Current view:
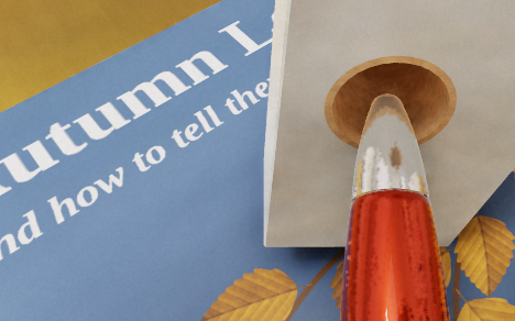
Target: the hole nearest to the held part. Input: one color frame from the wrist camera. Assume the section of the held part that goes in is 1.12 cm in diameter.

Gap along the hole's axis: 1 mm
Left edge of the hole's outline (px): [333, 120]
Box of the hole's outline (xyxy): [332, 63, 449, 148]
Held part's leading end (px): [386, 100]
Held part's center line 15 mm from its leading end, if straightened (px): [403, 191]

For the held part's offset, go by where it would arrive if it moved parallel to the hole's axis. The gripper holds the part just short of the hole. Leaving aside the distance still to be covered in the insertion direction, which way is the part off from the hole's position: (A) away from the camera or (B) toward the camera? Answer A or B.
B

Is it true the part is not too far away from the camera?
Yes
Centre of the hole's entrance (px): [392, 110]

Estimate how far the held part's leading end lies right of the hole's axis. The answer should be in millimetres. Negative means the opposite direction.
0
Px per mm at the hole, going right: 7.0

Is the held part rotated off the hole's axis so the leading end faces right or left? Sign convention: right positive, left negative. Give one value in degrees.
7

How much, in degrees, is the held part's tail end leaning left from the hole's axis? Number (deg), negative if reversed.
7
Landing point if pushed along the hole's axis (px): [386, 97]

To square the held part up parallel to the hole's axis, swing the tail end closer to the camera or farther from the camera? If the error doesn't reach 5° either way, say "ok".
Closer

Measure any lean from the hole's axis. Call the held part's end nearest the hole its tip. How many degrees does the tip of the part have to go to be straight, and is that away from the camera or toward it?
11°, away from the camera
